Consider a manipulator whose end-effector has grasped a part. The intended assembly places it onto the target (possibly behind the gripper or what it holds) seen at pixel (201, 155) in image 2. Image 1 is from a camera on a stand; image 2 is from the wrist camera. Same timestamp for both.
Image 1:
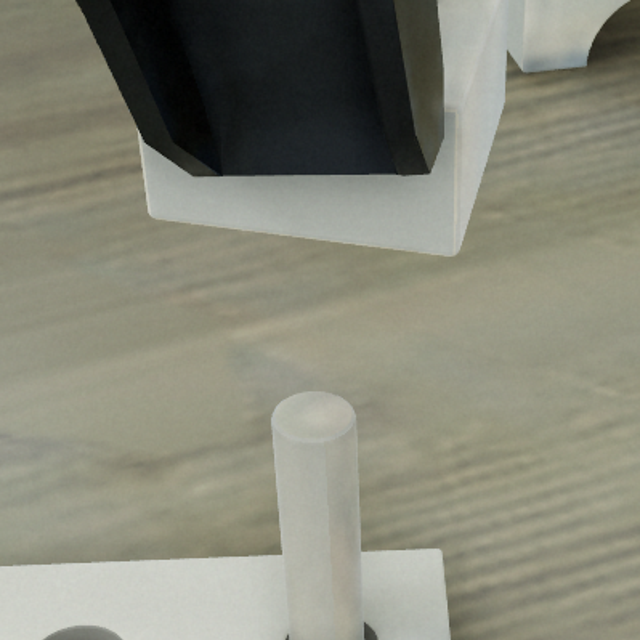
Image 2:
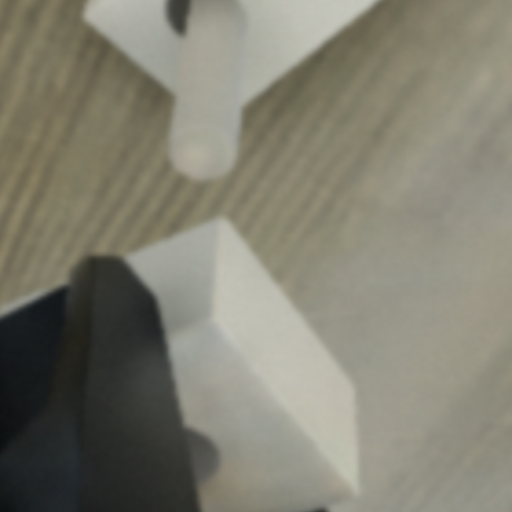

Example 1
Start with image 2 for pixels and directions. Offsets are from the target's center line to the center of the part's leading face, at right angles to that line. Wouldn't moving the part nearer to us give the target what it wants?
Yes

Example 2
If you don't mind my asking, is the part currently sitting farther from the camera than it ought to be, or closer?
farther
